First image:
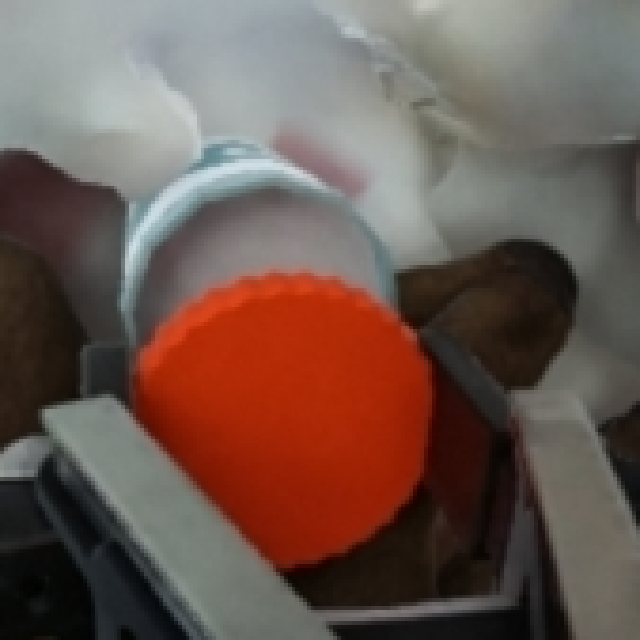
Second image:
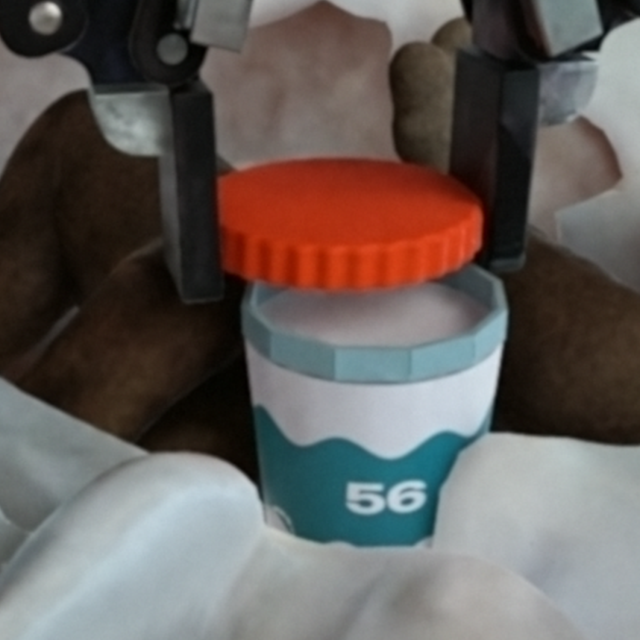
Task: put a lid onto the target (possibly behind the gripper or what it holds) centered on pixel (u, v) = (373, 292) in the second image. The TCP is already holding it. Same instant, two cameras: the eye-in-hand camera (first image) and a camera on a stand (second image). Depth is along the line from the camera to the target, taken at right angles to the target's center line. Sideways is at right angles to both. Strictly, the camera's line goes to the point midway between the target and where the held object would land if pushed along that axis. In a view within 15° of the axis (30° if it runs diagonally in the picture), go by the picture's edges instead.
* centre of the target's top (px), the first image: (264,315)
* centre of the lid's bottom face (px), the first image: (277,417)
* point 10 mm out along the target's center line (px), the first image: (276,339)
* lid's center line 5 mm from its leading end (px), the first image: (282,431)
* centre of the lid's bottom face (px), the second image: (336,237)
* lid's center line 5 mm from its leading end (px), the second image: (337,211)
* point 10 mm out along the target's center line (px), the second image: (374,238)
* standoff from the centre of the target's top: 4 mm
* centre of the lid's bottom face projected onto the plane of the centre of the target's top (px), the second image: (336,259)
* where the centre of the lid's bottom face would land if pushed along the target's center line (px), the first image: (272,406)
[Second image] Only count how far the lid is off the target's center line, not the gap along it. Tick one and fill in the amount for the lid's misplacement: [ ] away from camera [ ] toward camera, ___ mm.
Away from camera, 15 mm
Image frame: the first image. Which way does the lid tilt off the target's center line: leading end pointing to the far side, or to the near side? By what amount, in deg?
0 deg
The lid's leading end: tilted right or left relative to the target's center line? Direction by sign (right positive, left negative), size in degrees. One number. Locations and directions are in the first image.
1
